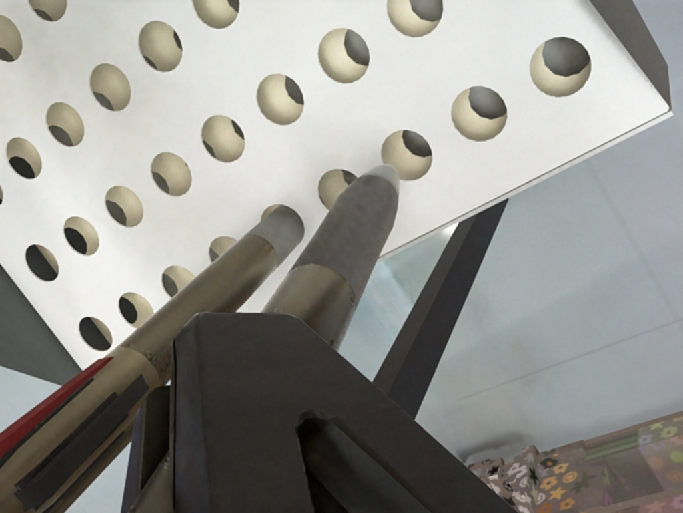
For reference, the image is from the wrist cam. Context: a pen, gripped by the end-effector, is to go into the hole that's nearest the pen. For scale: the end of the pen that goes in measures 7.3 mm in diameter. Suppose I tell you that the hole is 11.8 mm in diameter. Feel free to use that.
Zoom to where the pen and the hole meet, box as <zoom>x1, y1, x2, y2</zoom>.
<zoom>290, 50, 500, 260</zoom>
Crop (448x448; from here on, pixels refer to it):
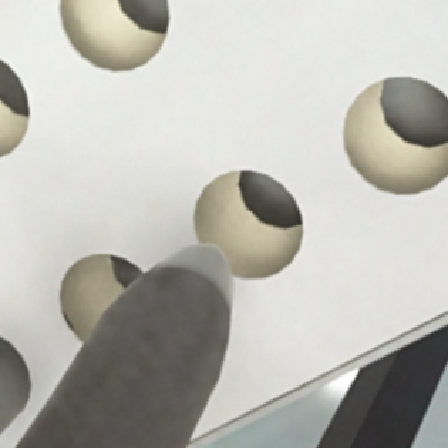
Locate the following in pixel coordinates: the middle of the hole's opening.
(247, 225)
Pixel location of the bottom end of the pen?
(210, 255)
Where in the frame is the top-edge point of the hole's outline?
(249, 169)
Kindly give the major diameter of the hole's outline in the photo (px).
116
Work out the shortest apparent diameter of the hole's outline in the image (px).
106
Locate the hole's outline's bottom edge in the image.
(245, 280)
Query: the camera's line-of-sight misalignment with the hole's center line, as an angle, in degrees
23.6
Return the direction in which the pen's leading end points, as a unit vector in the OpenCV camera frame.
[0.25, -0.45, 0.86]
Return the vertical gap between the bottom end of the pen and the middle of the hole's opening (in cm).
2.25
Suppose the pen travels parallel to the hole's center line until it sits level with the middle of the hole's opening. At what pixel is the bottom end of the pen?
(272, 184)
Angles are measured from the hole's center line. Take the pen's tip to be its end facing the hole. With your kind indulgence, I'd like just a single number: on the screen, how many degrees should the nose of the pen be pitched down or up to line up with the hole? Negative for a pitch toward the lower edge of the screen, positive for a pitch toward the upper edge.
-1.7°
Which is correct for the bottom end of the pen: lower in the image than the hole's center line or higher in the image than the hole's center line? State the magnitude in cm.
0.47 cm higher
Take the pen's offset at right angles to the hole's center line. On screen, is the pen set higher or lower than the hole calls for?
higher
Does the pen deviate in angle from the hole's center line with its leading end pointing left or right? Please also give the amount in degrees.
5.1° left
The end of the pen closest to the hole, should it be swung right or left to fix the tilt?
It should be swung right.
